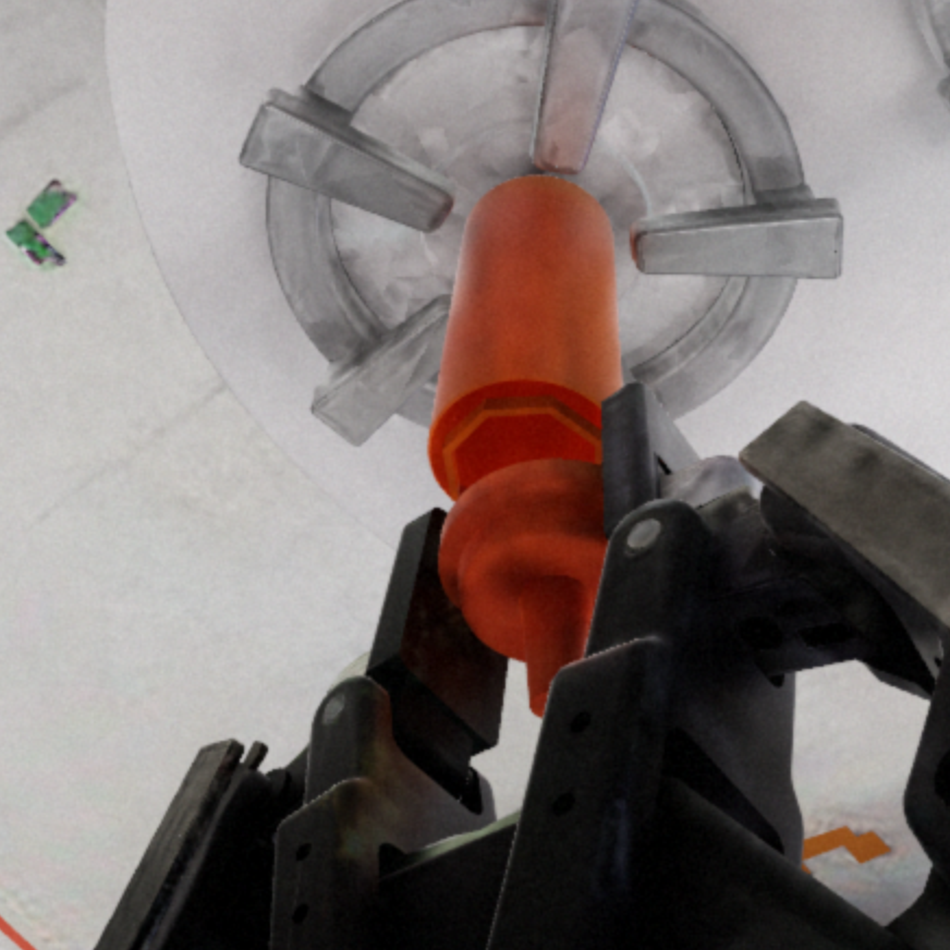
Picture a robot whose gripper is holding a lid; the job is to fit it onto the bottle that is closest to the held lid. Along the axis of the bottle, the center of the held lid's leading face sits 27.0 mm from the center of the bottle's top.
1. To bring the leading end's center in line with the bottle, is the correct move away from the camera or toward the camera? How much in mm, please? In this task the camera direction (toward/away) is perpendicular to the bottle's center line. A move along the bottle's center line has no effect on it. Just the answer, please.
Away, 7.5 mm
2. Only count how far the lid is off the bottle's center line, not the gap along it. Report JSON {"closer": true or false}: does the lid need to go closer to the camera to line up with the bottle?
{"closer": false}
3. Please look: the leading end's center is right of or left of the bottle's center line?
Right
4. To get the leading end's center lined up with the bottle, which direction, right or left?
Left
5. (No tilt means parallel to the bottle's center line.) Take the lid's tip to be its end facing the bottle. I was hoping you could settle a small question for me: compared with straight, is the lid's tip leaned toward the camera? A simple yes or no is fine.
No
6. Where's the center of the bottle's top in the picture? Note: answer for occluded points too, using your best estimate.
[525, 472]
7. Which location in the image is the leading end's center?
[556, 548]
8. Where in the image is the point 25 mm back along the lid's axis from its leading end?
[555, 669]
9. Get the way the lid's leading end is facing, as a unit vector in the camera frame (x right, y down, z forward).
[0.06, -0.65, 0.76]
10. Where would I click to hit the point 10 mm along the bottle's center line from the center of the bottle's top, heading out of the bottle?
[523, 510]
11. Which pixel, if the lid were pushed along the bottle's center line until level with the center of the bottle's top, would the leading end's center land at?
[558, 439]
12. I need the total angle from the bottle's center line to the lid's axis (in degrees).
3 deg
